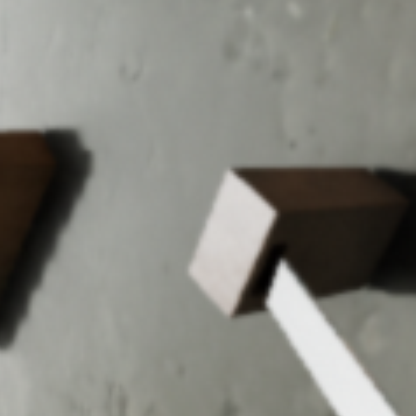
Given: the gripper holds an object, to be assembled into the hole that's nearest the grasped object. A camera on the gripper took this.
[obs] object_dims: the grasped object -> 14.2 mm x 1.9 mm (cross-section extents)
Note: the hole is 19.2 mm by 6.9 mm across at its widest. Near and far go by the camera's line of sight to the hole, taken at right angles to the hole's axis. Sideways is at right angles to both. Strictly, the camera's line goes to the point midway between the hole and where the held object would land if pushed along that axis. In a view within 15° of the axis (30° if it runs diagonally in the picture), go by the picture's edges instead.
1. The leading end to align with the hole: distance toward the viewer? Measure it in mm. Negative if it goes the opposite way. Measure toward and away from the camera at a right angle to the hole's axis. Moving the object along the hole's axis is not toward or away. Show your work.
Leading end at (276, 282), hole at (269, 270)
Gap along the axis ≈ 8.5 mm
Pushed straight in, it lands at (258, 264)
Its miss has a component of 11.9 px toward the viewer
Scale that way ≈ 1.81 px/mm
Offset = 11.9 / 1.81 = 6.6 mm
Answer: -6.6
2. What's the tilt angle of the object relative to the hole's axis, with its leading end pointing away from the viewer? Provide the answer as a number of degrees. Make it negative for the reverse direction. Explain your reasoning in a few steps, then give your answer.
If it were straight, the object would be seen about 60° from end-on
It's seen about 37° from end-on
Its rear end leans 60 - 37 = 23° toward the viewer, so its leading end points away from the viewer
Answer: 23
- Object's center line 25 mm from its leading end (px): (310, 331)
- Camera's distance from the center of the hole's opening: 21.1 cm
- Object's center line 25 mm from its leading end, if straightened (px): (335, 339)
